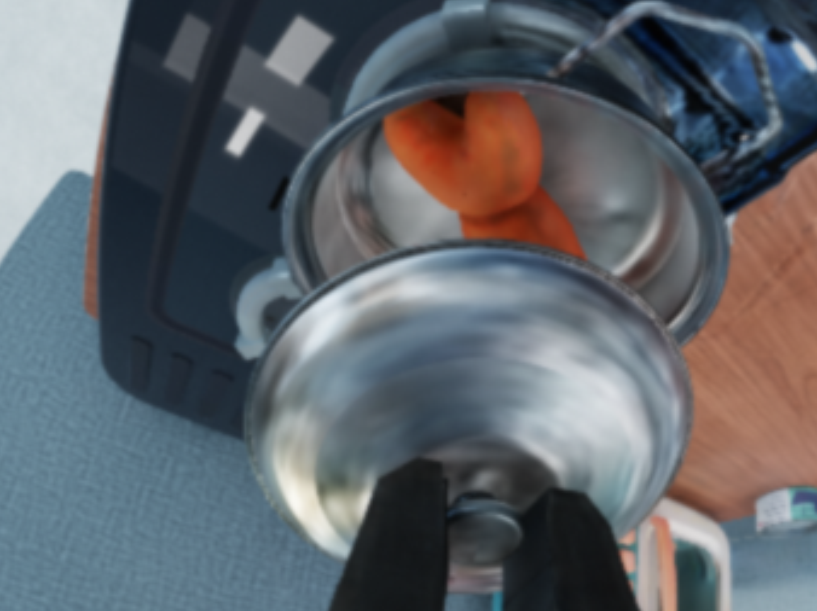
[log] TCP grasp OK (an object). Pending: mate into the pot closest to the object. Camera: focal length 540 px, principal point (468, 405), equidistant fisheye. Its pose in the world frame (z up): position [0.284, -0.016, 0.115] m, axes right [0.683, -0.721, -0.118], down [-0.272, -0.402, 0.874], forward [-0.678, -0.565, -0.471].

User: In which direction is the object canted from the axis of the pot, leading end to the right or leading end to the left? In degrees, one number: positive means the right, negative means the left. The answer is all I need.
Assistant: -8
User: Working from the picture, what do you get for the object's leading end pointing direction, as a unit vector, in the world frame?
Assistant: [-0.41, -0.18, -0.90]
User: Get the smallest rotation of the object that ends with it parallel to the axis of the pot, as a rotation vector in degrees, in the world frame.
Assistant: [10, -24, 0]
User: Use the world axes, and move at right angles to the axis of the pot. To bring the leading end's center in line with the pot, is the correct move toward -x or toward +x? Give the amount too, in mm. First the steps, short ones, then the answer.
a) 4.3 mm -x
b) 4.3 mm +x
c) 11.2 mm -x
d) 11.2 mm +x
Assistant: Move to the right ≈ 1.4 mm, along [0.66, -0.75, 0.00]
Move further from the camera ≈ -13.7 mm, along [-0.75, -0.66, 0.00]
x: 1.4 × 0.66 + -13.7 × -0.75 = 11.2 mm
So: d
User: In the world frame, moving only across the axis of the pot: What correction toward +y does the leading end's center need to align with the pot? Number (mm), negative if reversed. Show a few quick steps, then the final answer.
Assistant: Move to the right ≈ 1.4 mm, along [0.66, -0.75, 0.00]
Move further from the camera ≈ -13.7 mm, along [-0.75, -0.66, 0.00]
y: 1.4 × -0.75 + -13.7 × -0.66 = 8.0 mm
So: 8.0
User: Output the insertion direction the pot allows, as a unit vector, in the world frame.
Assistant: [0.00, 0.00, -1.00]
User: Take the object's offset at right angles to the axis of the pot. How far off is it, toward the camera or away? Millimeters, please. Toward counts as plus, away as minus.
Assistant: -13.7 mm
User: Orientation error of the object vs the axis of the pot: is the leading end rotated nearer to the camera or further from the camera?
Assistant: Further
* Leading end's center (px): (472, 454)
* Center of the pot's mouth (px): (500, 279)
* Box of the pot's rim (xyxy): [288, 83, 720, 390]
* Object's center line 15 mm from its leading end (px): (476, 507)
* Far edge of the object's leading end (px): (468, 583)
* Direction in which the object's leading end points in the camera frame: [-0.05, -0.60, 0.80]
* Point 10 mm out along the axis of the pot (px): (496, 314)
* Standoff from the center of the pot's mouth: 36.6 mm
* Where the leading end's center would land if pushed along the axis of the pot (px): (490, 316)
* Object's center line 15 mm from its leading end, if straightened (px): (464, 523)
